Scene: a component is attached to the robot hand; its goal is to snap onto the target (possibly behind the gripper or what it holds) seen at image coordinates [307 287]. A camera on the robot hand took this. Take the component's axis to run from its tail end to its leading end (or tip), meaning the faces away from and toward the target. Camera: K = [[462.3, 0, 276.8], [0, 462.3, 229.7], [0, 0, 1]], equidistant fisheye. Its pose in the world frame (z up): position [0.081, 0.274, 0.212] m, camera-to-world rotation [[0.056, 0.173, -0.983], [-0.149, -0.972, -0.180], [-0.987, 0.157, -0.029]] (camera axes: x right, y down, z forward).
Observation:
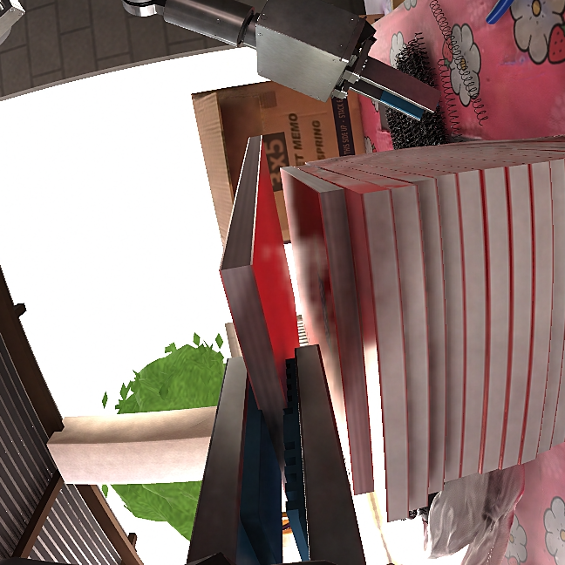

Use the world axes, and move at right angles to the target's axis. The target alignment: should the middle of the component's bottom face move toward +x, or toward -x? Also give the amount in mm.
13.1 mm -x
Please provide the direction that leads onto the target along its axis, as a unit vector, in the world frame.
[0.00, 0.00, -1.00]
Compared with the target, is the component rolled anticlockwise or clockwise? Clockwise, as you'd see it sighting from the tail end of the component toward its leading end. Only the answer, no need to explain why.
clockwise
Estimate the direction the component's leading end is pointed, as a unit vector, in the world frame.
[0.07, 0.04, -1.00]
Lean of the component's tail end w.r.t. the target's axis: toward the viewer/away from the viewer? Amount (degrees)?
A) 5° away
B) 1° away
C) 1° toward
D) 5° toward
A
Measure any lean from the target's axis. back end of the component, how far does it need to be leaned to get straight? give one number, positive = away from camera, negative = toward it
-5°
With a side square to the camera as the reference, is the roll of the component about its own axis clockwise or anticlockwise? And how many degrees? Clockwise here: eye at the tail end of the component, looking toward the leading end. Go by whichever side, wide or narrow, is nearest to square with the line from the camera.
28° clockwise
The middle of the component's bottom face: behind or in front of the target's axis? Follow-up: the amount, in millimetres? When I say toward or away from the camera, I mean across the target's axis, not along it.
Unclear from this view: probably between 17.0 mm in front and 4.0 mm behind. I'd look again from closer, or from another side.
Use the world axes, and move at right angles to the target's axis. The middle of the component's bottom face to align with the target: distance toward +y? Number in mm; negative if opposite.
-4.9
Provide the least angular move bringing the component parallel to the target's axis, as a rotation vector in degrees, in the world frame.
[-2, 4, 0]
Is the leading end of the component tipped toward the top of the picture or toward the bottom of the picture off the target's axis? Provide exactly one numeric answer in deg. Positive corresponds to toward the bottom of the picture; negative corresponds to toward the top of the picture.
-1
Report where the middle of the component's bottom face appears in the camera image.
[284, 289]
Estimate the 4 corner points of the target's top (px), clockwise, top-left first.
[279, 166], [318, 191], [353, 497], [302, 324]
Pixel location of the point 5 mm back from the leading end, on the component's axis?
[269, 291]
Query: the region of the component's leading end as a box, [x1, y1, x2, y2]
[252, 135, 319, 529]
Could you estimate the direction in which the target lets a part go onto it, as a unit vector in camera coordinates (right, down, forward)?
[0.99, -0.16, 0.03]
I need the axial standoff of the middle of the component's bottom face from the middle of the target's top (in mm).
8.5
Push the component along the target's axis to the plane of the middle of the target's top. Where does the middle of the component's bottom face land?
[309, 284]
